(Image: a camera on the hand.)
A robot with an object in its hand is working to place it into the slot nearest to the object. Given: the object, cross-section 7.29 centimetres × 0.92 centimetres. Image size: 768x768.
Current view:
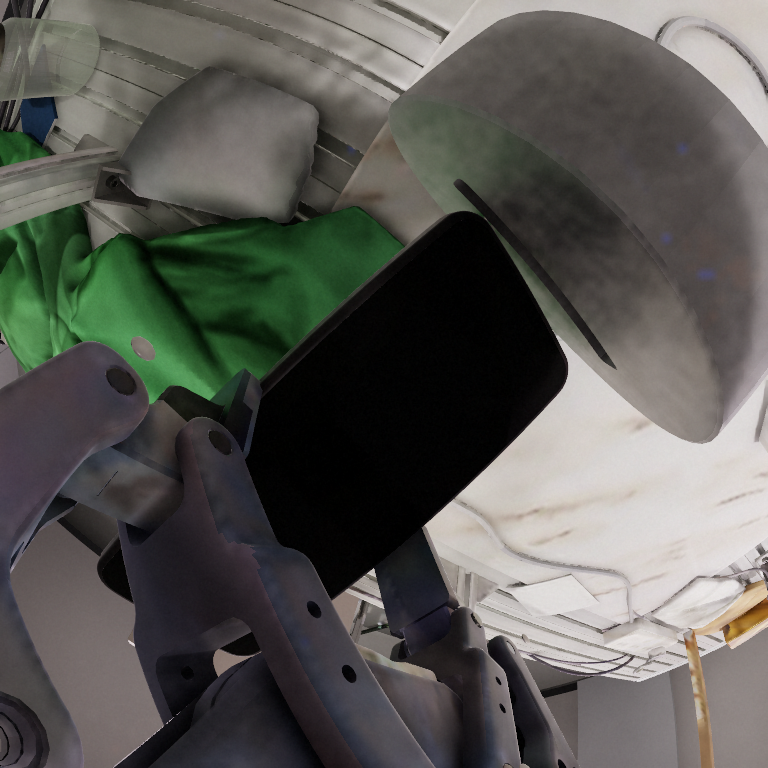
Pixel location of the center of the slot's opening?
(545, 278)
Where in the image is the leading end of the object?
(527, 294)
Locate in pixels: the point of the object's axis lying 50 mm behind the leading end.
(416, 401)
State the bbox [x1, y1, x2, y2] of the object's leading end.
[468, 210, 573, 366]
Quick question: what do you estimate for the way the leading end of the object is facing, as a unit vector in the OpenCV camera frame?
[0.73, -0.68, 0.03]
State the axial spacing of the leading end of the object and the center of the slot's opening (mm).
5 mm
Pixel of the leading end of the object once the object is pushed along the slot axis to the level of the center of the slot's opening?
(538, 283)
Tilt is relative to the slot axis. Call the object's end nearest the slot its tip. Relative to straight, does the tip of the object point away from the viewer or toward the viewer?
away
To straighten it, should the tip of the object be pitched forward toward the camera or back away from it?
The tip should be pitched forward toward the camera.
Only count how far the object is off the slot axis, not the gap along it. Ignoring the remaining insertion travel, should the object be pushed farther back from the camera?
No.
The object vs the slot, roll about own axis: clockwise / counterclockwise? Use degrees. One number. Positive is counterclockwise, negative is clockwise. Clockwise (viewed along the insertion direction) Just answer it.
-10
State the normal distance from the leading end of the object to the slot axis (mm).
12 mm
